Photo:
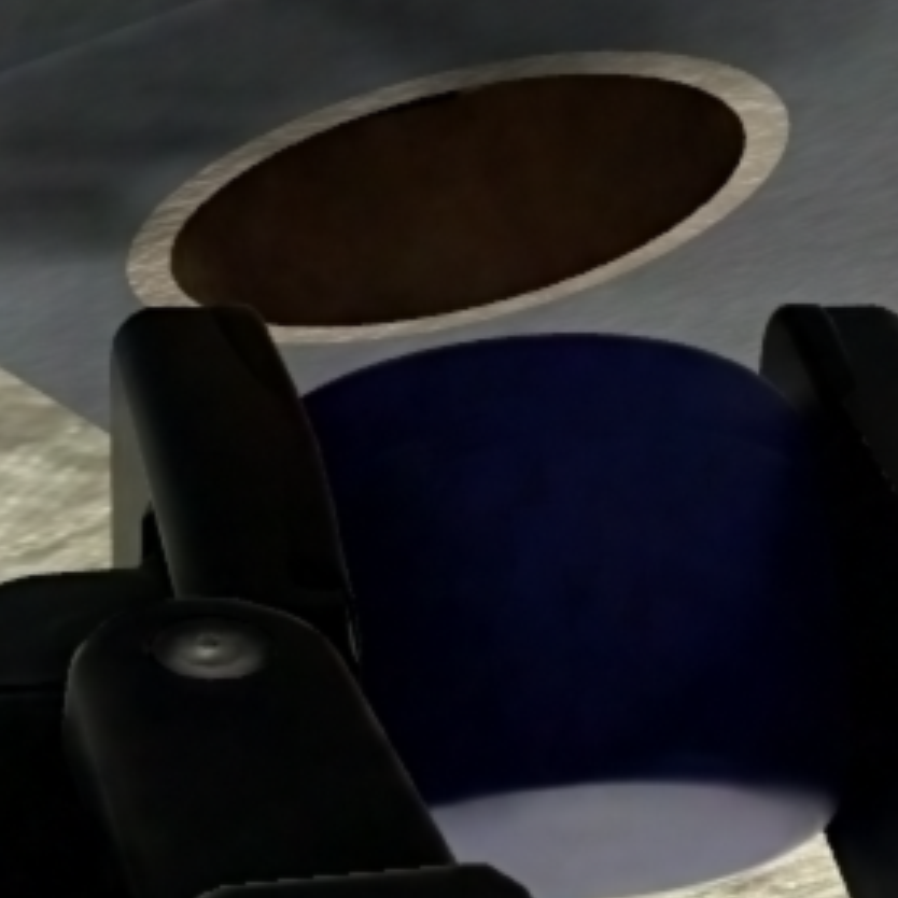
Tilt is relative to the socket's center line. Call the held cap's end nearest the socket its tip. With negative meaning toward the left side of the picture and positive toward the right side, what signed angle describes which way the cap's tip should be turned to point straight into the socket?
-7.5°
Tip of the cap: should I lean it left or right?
Left.
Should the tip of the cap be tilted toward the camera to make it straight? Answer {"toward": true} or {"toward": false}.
{"toward": true}
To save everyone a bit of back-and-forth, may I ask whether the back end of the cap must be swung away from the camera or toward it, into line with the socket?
Away
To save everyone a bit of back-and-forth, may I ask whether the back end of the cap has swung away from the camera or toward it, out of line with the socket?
Toward
